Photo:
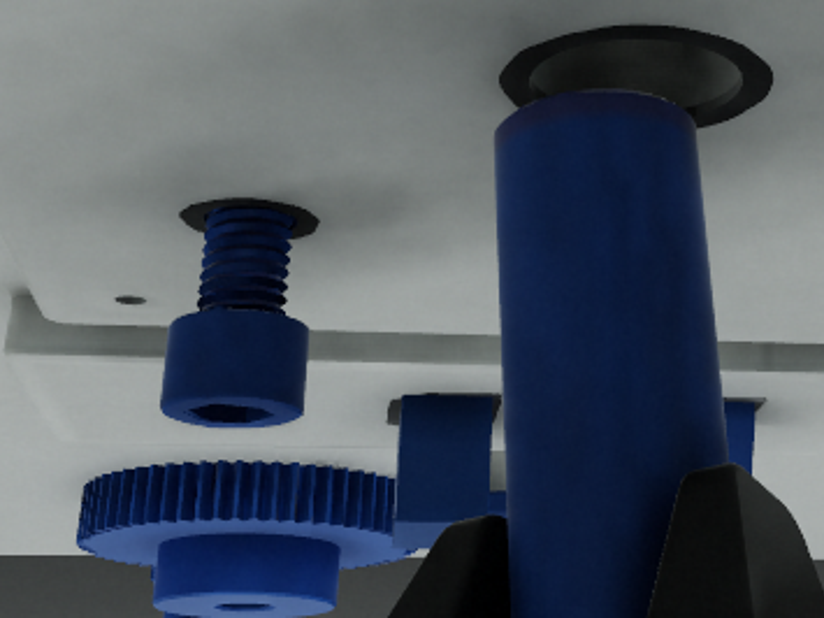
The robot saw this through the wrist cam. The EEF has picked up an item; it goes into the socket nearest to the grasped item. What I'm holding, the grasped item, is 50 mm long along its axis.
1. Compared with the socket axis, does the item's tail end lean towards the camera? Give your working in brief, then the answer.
If it were straight, the item would be seen about 68° from end-on
It's seen about 65° from end-on
Its tail end leans 68 - 65 = 3° towards the camera, so its leading end points away from the camera
Final answer: Yes
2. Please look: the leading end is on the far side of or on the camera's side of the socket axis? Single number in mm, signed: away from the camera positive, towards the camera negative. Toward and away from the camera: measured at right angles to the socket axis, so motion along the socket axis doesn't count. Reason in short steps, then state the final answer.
Leading end at (594, 130), socket at (636, 83)
Gap along the axis ≈ 4.0 mm
Pushed straight in, it lands at (594, 83)
Its miss has a component of 0.4 px towards the camera
Scale that way ≈ 4.91 px/mm
Offset = 0.4 / 4.91 = 0.1 mm
Final answer: -0.1
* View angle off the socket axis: 67°
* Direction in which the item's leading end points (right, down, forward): [-0.08, -0.86, 0.51]
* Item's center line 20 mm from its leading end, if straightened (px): (593, 383)
